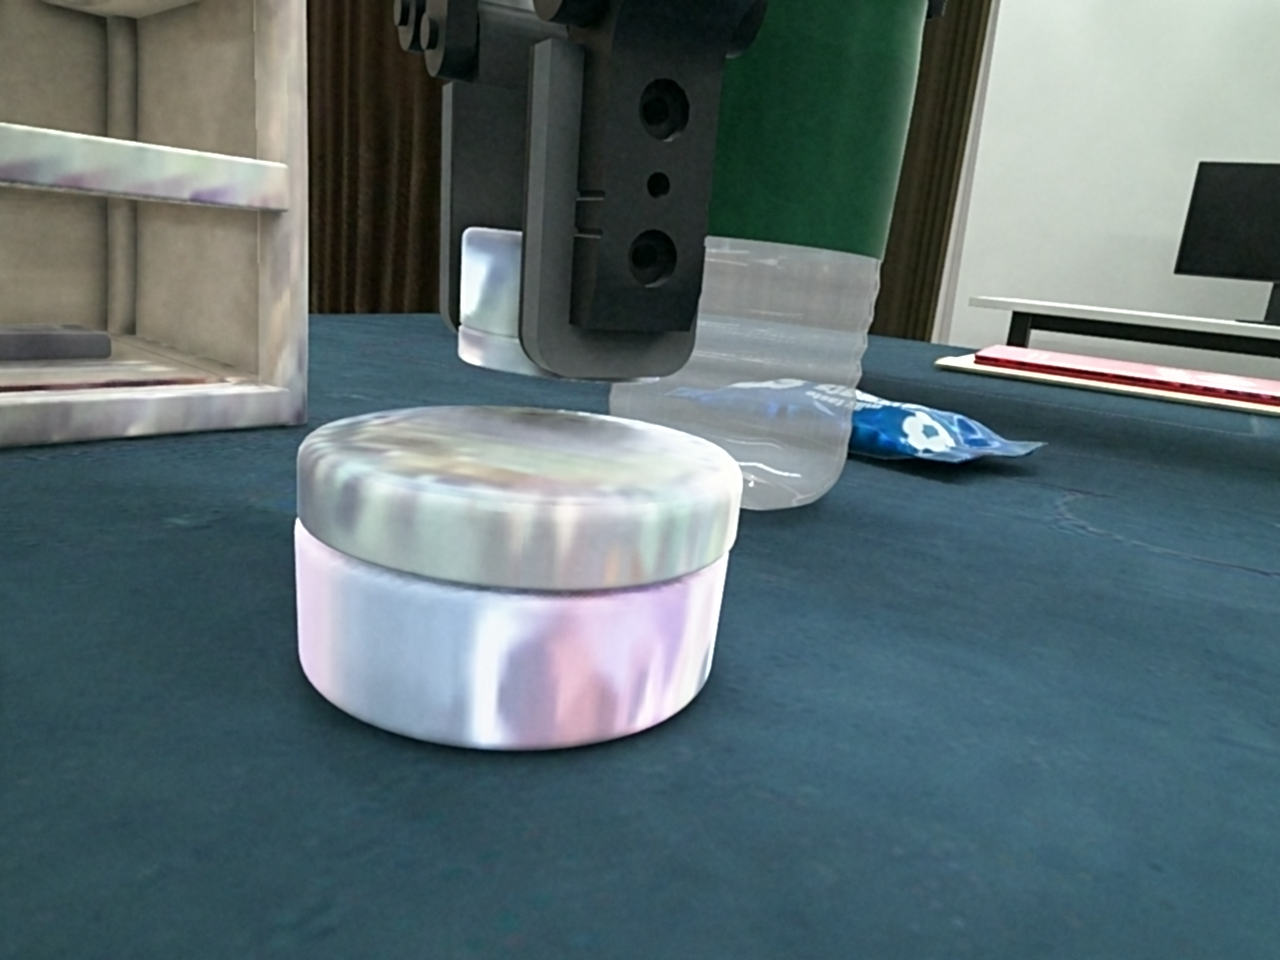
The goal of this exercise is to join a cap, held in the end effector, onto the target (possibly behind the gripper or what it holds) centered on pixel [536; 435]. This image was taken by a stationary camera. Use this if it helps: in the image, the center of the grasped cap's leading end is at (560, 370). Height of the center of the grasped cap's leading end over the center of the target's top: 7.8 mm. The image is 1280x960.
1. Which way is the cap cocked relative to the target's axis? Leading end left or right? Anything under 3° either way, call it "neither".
neither
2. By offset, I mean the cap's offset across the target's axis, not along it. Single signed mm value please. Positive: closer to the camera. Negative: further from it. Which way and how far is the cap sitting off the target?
-10
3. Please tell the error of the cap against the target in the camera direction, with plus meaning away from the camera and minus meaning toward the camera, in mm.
+10 mm
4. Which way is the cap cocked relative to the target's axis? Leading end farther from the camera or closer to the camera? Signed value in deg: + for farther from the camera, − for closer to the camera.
0
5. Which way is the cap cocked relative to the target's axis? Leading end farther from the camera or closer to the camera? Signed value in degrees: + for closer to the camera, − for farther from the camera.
0
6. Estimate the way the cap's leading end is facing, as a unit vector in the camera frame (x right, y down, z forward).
[-0.09, 0.96, 0.25]
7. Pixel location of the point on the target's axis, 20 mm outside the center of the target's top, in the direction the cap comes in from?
(546, 288)
